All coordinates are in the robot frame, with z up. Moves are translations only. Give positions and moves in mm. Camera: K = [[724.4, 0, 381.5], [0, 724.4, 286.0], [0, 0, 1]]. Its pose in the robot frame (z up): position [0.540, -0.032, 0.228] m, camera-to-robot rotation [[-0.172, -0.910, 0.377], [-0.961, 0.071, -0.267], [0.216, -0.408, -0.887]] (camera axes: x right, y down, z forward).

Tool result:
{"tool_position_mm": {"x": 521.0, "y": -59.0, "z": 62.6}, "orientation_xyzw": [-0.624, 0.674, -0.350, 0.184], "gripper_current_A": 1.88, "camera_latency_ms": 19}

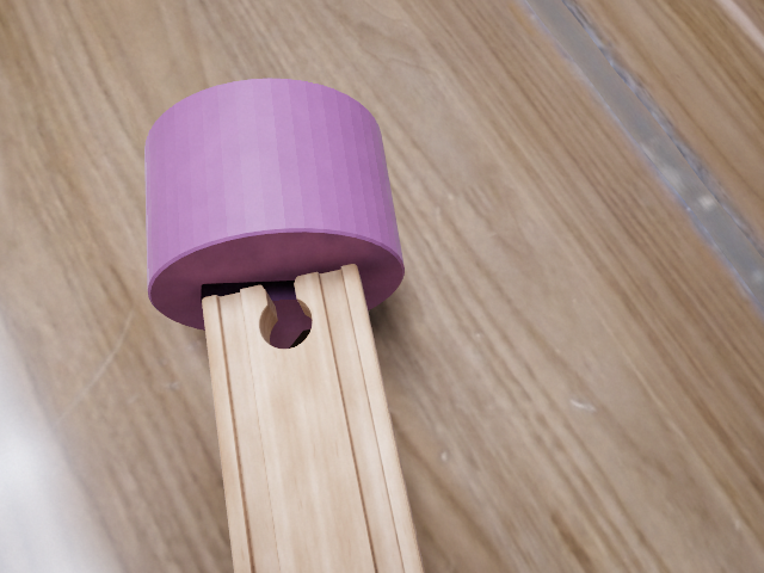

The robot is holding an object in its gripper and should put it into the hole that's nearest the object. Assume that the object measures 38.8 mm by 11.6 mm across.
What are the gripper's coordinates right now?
{"x": 521.0, "y": -59.0, "z": 62.6}
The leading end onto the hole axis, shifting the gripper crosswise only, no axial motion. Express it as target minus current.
{"x": 0.0, "y": 0.1, "z": -5.2}
